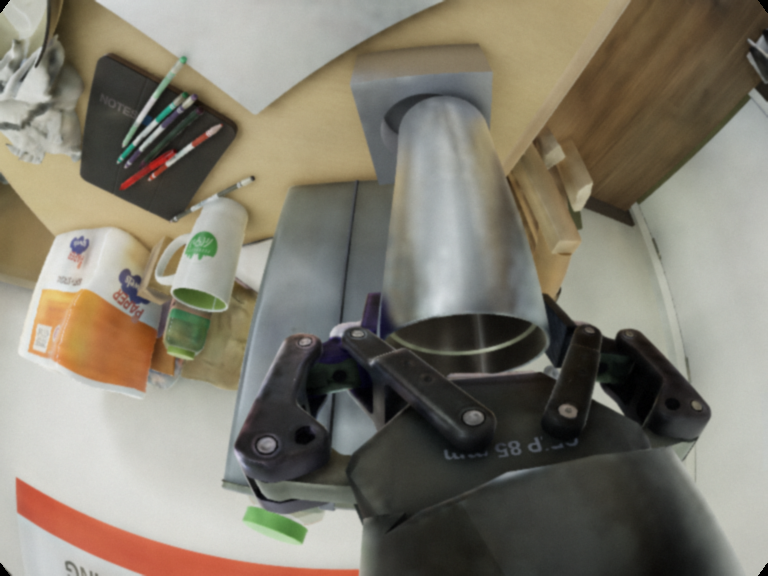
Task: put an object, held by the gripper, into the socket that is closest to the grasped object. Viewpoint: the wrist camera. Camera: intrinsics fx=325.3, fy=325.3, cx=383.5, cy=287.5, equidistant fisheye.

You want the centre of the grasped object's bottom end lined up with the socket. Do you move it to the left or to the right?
left
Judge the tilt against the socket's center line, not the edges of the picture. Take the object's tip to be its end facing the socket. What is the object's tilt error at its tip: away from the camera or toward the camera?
The tip is off by 8° away from the camera.
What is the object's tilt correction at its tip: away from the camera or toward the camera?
The tip needs 8° toward the camera.
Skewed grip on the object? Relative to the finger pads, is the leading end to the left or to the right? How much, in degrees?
right, 2°
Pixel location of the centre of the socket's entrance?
(427, 132)
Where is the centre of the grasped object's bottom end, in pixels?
(443, 134)
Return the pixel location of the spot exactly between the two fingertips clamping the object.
(458, 300)
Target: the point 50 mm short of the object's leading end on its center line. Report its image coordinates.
(448, 168)
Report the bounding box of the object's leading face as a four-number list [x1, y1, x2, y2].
[399, 95, 487, 169]
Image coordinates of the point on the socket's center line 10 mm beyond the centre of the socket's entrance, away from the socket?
(428, 139)
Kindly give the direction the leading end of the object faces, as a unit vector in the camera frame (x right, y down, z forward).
[0.07, -0.84, 0.55]
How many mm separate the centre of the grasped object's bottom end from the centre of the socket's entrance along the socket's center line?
6.6 mm
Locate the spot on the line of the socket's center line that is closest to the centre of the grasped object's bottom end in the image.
(427, 136)
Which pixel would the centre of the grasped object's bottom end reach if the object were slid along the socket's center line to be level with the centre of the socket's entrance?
(442, 130)
